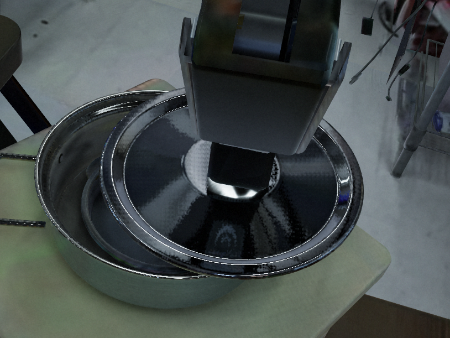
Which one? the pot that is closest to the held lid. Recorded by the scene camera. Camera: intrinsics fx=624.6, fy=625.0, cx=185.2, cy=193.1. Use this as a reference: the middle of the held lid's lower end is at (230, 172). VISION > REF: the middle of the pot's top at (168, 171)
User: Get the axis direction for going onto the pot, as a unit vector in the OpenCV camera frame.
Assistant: [-0.14, 0.68, 0.72]
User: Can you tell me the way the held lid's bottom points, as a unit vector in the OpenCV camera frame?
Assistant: [-0.06, 0.67, 0.74]
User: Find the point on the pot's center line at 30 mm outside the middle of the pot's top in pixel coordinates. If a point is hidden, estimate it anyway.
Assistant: (178, 110)
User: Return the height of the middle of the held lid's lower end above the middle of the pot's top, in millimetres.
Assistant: 5.1
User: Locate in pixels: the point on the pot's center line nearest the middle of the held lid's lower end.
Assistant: (170, 161)
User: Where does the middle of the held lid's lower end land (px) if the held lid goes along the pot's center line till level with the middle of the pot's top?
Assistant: (228, 182)
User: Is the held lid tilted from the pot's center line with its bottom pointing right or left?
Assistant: Right
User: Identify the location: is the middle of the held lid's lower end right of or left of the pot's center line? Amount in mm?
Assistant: 23.4 mm right
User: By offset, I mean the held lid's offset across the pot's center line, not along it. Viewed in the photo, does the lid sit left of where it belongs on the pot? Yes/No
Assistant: No
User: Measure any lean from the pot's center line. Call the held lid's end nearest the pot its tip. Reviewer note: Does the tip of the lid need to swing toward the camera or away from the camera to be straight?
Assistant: The tip needs to swing 2° toward the camera.
